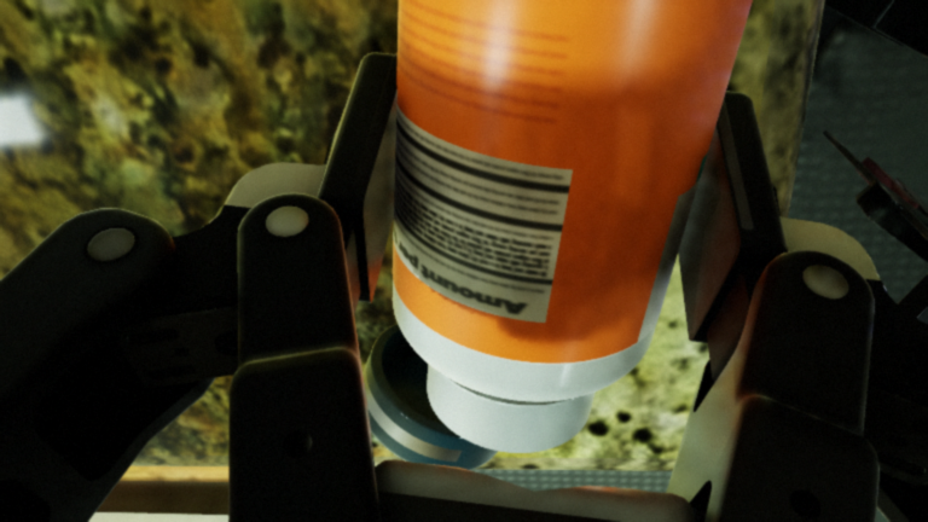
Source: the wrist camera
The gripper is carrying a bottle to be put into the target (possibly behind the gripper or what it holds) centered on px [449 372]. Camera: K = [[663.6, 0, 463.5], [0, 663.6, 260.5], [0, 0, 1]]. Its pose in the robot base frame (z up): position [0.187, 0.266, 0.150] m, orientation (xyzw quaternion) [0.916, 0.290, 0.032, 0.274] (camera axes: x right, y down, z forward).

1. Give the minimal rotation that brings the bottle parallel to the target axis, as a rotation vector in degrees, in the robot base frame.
[0, 0, -16]
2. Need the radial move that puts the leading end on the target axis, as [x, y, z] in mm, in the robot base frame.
[-9.1, -2.1, -19.4]
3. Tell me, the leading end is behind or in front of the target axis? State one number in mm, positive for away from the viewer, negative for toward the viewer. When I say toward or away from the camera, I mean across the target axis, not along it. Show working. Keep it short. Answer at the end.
Leading end at (509, 388), target at (449, 372)
Gap along the axis ≈ 18.2 mm
Pushed straight in, it lands at (478, 443)
Its miss has a component of 48.5 px toward the viewer
Scale that way ≈ 2.91 px/mm
Offset = 48.5 / 2.91 = 16.7 mm
=> -16.7
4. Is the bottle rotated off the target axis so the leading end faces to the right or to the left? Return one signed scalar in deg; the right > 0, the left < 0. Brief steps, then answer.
Leading end at (509, 388)
50 mm back along its center line: (542, 172)
If it were straight, that would be at (620, 191)
The difference has a component of 78.1 px to the left
At about 5.88 px/mm, that's 78.1 / 5.88 = 13.3 mm
Its back end leans asin(13.3 / 50) = 15° that way, so its leading end points to the right
=> 15
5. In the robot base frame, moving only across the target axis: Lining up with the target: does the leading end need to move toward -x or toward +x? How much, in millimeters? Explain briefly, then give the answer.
Move to the right ≈ -13.6 mm, along [0.95, 0.22, 0.24]
Move away from the viewer ≈ 16.7 mm, along [0.23, 0.05, -0.97]
x: -13.6 × 0.95 + 16.7 × 0.23 = -9.1 mm
=> 9.1 mm -x
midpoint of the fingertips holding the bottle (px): (548, 107)
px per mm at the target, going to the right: 4.0
